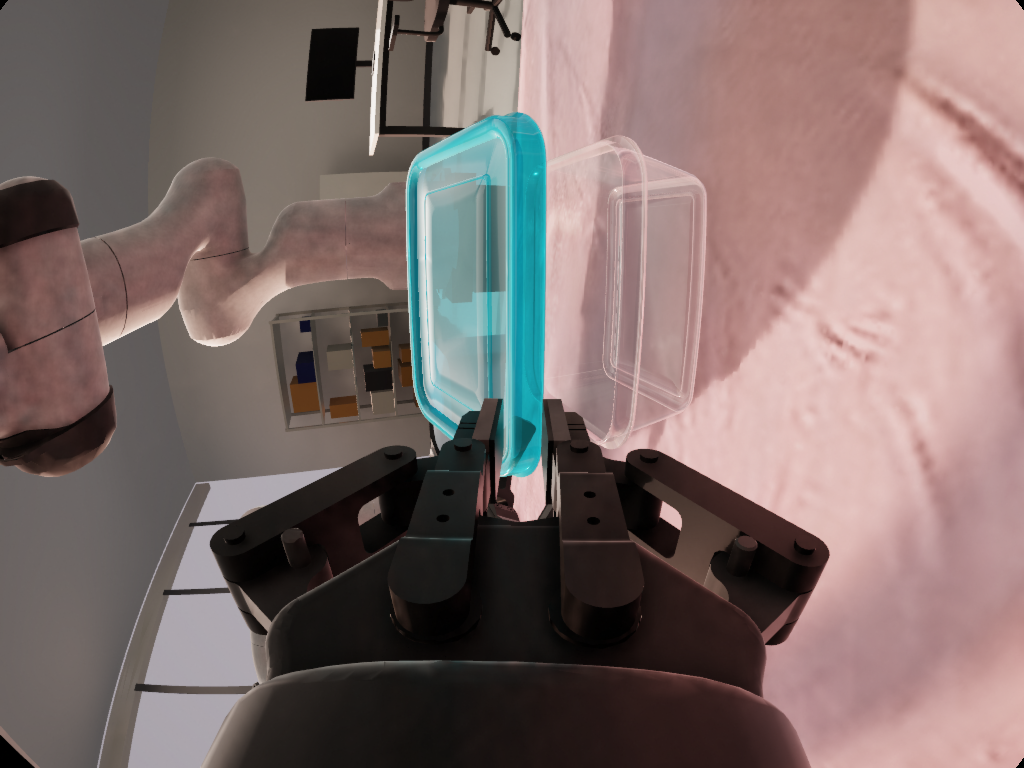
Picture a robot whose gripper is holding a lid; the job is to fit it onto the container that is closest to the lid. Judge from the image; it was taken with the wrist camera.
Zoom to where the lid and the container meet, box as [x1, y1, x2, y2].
[220, 60, 800, 640]
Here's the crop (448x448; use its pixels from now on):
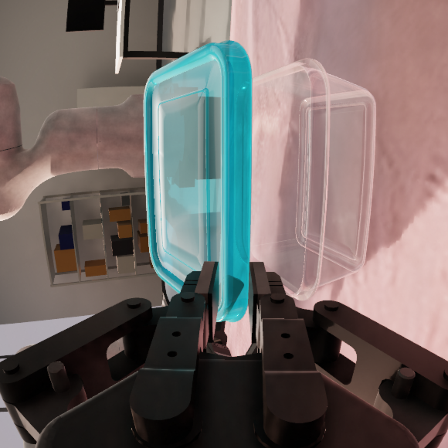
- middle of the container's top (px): (265, 177)
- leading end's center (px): (192, 180)
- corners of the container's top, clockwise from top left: (235, 84), (312, 54), (301, 309), (234, 255)
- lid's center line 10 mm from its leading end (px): (176, 182)
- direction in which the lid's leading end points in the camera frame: [0.84, -0.17, 0.52]
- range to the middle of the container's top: 21.2 cm
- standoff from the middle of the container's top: 47.1 mm
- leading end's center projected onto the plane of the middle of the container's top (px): (266, 178)
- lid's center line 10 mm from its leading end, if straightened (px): (175, 181)
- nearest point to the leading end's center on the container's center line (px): (192, 179)

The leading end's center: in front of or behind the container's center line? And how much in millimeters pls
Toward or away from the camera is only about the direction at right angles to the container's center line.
in front, 1.0 mm

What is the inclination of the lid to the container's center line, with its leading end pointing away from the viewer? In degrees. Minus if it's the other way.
13

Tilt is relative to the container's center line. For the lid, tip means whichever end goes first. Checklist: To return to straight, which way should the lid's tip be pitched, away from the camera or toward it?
The tip should be pitched 13° toward the camera.

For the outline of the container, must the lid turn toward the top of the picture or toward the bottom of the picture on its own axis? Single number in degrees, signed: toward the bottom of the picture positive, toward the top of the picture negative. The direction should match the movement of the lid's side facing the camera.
0

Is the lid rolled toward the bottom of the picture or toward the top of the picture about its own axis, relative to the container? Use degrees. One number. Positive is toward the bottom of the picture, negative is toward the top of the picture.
0

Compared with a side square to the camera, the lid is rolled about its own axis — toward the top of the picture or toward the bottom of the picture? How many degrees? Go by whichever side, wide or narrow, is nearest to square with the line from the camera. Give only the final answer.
down, 7 deg

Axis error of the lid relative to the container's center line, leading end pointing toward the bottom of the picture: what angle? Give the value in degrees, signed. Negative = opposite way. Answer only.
-2

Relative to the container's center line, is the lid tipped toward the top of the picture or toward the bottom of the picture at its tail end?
down
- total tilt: 13 deg
